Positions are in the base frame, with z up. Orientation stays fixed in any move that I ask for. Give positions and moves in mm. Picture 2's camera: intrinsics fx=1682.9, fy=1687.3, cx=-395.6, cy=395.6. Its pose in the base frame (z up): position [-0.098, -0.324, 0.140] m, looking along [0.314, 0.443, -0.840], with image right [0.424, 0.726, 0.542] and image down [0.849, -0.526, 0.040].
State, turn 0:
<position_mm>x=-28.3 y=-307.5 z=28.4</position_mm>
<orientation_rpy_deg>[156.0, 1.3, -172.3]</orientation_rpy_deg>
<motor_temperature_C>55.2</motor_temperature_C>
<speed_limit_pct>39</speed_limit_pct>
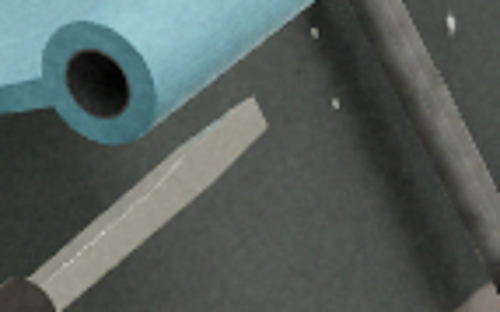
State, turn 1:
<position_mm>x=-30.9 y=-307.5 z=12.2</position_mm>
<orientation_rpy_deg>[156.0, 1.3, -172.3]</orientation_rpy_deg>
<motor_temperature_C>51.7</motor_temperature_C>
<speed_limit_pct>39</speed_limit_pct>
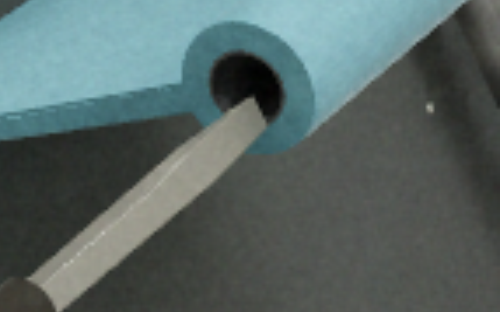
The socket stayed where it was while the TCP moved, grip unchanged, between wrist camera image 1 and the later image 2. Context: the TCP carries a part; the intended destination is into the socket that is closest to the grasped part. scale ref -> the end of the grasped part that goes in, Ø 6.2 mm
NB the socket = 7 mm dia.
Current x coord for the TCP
-30.9
